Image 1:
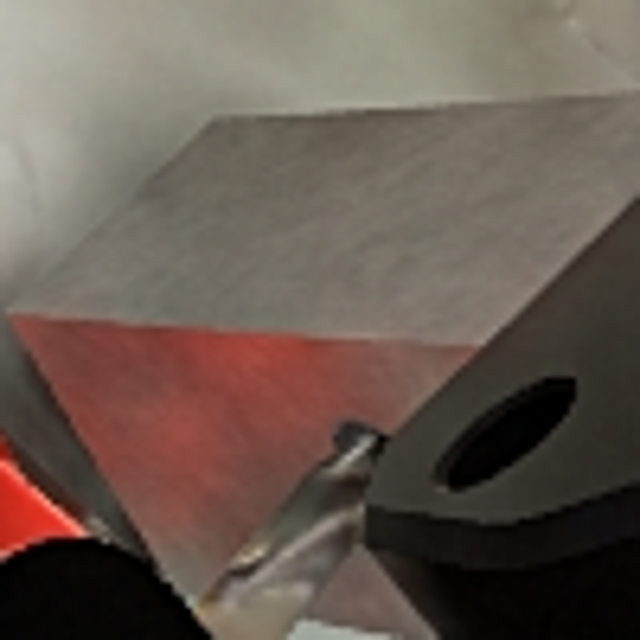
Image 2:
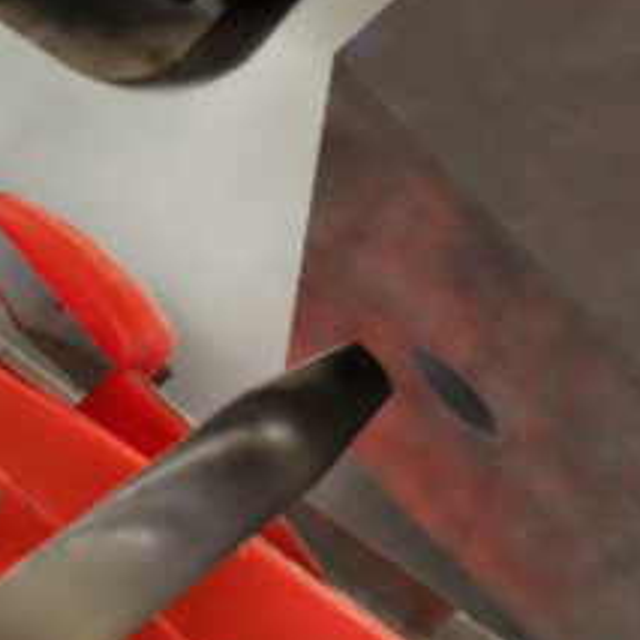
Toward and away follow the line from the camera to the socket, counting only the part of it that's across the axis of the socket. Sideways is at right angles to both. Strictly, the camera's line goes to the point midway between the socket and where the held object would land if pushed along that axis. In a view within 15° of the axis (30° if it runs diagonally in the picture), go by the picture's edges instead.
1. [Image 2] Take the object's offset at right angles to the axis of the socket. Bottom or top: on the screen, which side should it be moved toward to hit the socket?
bottom
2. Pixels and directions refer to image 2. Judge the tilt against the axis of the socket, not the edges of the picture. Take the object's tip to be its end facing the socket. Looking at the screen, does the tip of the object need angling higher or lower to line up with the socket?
Higher
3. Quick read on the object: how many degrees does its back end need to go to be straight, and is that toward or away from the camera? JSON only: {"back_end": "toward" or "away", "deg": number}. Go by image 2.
{"back_end": "away", "deg": 8}
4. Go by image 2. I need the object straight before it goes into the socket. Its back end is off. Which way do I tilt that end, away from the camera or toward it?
Away from the camera.
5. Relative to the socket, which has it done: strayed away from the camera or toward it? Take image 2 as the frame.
toward
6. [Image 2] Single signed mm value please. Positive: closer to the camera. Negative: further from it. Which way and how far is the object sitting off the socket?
7.2
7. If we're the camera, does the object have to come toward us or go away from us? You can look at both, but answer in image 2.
away from us
